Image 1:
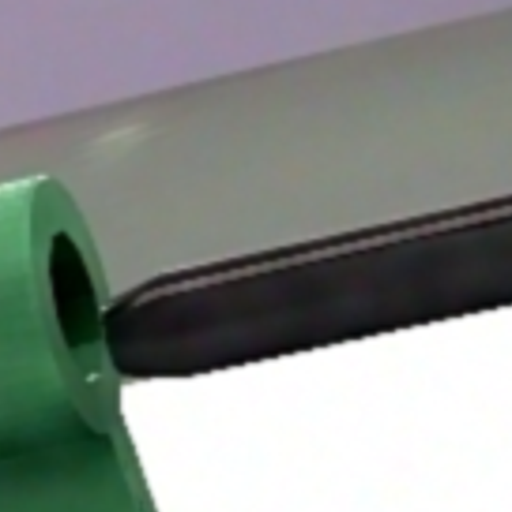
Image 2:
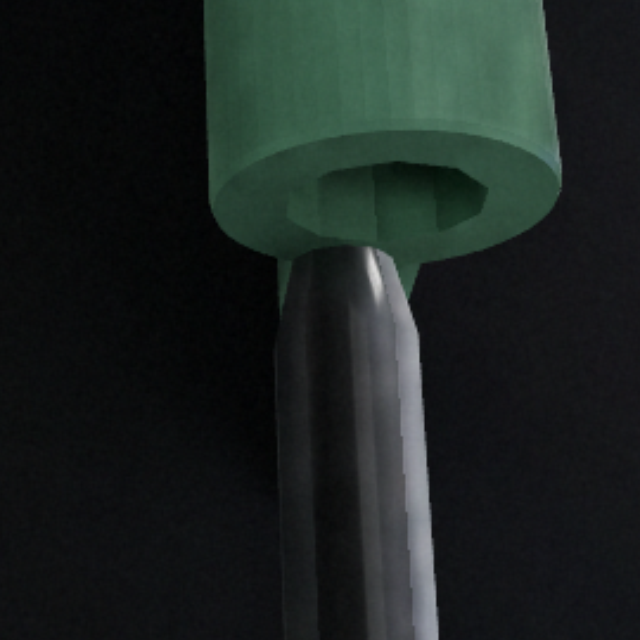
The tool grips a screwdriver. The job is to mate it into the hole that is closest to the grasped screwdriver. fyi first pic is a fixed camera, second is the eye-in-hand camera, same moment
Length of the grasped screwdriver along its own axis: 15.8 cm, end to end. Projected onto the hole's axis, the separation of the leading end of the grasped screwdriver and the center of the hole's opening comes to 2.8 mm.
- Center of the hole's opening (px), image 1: (76, 305)
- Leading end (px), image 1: (115, 338)
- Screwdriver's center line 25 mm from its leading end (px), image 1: (434, 266)
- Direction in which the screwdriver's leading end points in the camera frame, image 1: [-0.93, 0.21, 0.29]
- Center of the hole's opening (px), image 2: (386, 203)
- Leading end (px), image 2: (341, 264)
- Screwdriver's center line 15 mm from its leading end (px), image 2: (354, 522)
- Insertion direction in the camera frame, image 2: [-0.05, -0.88, 0.47]
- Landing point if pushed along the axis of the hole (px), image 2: (338, 218)
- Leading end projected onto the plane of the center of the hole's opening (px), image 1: (80, 346)
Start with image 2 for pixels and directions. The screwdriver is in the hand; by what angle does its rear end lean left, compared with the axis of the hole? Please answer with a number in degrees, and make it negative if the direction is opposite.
0
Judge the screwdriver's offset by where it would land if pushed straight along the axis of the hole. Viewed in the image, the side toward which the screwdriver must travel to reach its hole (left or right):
Right
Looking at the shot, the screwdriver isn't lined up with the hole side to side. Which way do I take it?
Right
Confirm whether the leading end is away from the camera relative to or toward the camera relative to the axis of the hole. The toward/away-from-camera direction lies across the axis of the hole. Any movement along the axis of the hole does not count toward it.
Away
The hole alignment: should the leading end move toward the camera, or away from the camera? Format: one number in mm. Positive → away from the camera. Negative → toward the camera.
-1.9
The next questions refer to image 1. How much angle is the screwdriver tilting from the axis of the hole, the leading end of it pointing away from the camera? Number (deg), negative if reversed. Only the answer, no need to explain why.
0
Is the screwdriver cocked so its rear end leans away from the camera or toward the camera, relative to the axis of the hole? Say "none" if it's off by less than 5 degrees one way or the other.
none
